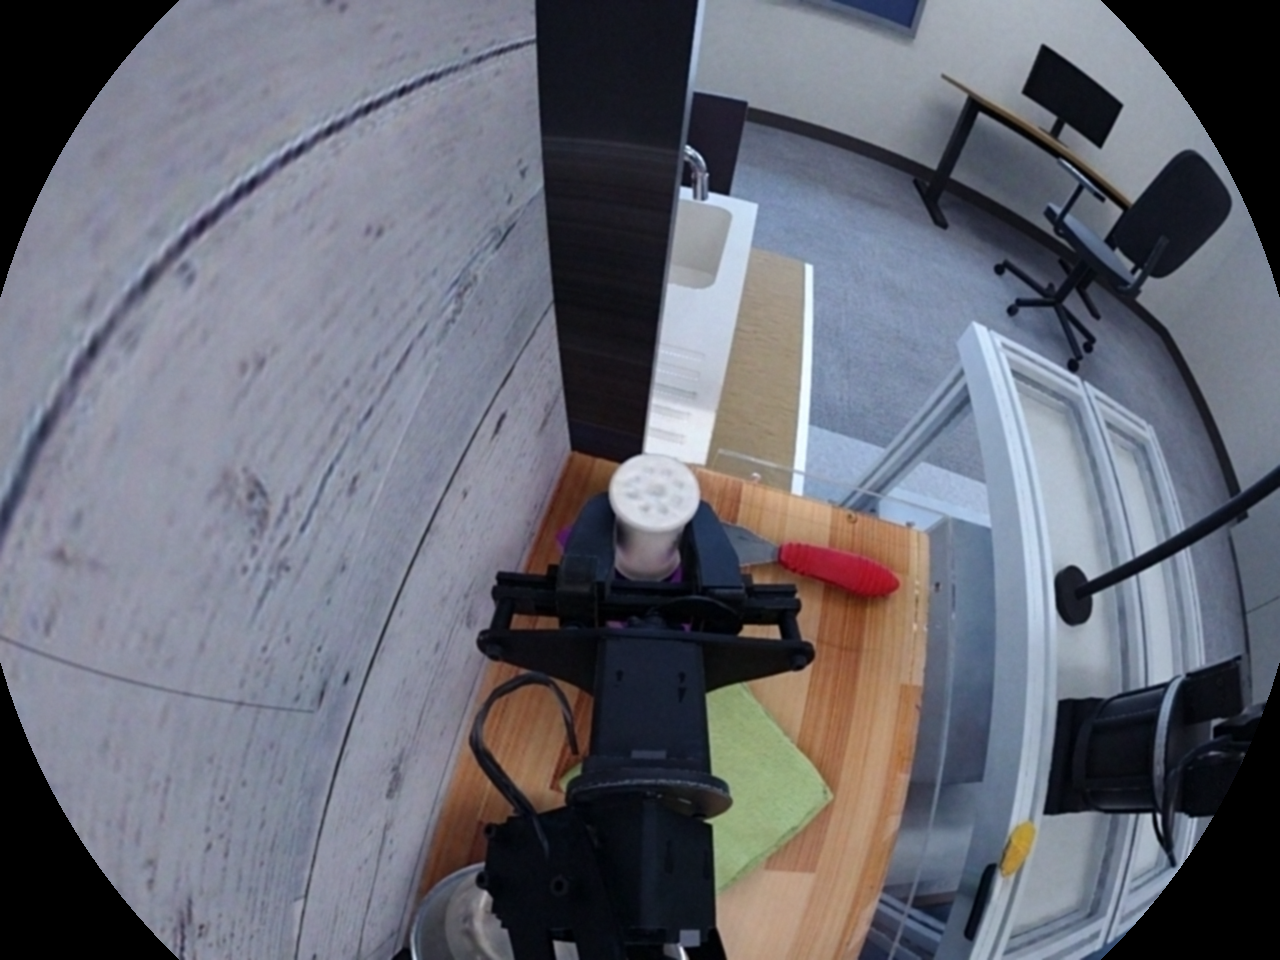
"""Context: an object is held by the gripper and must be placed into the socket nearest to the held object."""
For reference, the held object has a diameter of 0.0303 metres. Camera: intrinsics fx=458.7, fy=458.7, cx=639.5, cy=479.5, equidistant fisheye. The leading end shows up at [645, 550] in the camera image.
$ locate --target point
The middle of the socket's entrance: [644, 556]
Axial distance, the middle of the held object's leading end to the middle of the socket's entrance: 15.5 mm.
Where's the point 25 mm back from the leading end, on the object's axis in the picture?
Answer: [649, 524]

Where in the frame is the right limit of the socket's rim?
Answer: [679, 564]

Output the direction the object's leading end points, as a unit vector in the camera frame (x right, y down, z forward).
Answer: [-0.05, 0.53, 0.85]

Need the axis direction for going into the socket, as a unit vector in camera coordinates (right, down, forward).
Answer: [-0.06, 0.47, 0.88]

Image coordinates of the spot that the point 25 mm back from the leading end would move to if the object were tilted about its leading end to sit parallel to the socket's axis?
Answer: [650, 528]

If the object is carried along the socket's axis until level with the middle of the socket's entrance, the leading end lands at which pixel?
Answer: [643, 561]

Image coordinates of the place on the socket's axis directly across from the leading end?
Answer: [646, 545]

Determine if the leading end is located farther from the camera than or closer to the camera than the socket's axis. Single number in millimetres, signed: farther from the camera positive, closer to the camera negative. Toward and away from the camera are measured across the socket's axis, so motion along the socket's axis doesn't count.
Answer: -2

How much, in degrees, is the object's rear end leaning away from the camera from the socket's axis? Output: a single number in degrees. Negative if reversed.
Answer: 4

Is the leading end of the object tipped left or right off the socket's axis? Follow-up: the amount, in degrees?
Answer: 2 deg right

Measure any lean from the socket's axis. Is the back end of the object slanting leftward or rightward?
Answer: It slants leftward.
